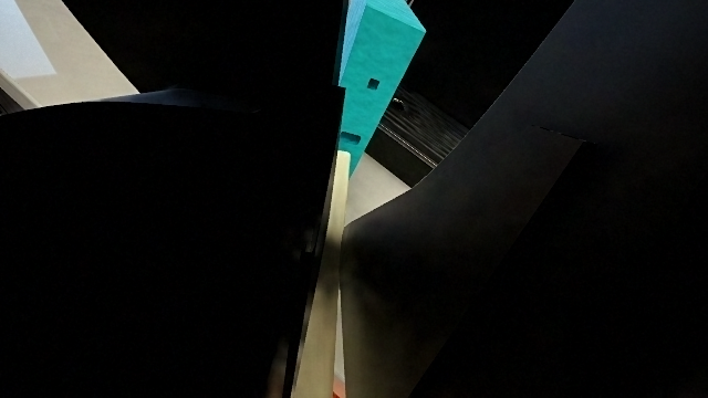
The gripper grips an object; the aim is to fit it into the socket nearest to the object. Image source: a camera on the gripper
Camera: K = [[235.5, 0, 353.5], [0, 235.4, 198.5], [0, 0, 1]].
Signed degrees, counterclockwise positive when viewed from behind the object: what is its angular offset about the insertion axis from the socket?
+10
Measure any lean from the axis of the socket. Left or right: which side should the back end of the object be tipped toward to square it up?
Right
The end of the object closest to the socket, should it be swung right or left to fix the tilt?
It should be swung left.
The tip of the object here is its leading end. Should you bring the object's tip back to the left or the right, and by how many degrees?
The left, 6°
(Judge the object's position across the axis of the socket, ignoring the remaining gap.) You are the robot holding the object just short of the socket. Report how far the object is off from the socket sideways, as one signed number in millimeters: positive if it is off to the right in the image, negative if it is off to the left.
-4.7 mm
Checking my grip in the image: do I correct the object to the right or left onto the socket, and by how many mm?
Right, 4.7 mm
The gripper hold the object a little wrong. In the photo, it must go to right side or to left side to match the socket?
Right side
